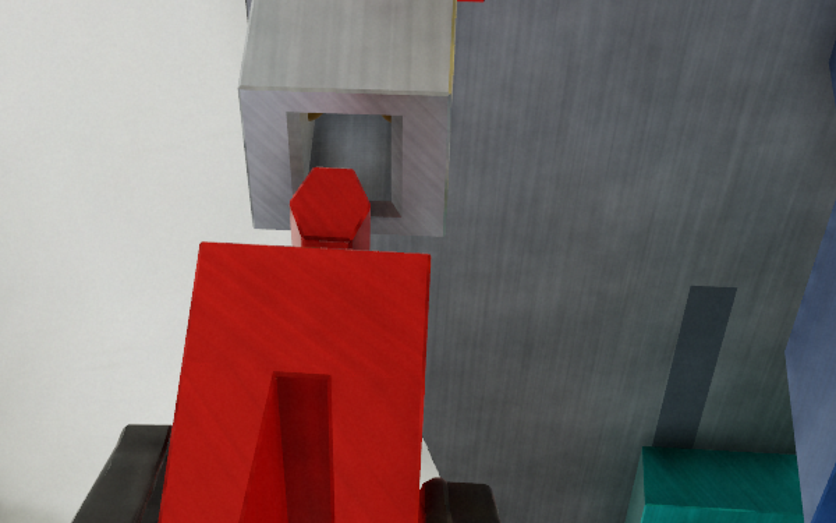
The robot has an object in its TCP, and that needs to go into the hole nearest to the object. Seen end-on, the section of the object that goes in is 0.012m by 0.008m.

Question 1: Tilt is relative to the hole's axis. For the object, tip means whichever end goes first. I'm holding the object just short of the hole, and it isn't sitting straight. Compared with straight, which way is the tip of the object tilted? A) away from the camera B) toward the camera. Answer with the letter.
B

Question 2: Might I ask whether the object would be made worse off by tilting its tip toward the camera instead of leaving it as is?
Yes

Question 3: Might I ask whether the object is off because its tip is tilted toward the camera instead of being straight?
Yes

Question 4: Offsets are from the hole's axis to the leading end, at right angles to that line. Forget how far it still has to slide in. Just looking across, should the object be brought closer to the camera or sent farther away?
closer

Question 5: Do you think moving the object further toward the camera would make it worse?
No

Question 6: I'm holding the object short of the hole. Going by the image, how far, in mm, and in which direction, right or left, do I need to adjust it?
0.8 mm, right

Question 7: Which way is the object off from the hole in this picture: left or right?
left
